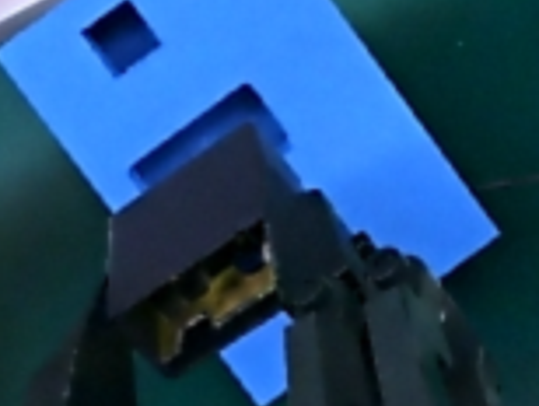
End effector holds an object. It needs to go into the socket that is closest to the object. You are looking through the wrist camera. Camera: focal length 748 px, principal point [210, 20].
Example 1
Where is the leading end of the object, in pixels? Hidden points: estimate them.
[204, 197]
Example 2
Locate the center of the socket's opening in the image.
[210, 158]
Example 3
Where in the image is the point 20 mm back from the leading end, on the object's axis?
[212, 243]
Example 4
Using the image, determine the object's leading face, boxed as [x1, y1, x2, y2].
[105, 115, 302, 272]
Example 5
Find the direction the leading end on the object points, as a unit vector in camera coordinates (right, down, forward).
[-0.11, -0.37, 0.92]
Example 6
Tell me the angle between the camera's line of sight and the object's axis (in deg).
35.6
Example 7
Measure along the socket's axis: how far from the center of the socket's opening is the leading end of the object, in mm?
Hard to tell from nearly end-on: probably 27 to 54 mm. A look from the side would settle it.
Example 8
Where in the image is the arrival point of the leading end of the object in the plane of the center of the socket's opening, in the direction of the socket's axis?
[203, 164]
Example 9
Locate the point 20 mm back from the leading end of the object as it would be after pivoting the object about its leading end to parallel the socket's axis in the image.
[205, 218]
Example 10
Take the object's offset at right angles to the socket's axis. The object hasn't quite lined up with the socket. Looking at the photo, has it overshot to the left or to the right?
It has overshot to the left.
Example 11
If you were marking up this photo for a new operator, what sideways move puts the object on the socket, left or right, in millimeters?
Right, 2.5 mm
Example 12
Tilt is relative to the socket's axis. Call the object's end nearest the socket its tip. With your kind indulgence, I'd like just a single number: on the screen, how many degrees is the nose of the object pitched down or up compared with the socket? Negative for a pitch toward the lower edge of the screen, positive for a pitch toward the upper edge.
+19.6°
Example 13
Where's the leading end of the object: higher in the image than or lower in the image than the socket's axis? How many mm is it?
1.9 mm lower
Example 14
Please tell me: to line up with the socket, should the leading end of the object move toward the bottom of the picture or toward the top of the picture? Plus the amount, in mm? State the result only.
1.9 mm up
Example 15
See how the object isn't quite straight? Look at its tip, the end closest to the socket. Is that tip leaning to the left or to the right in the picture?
Left
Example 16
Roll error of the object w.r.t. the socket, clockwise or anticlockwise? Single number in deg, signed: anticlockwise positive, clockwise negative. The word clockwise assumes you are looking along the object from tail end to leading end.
1.3
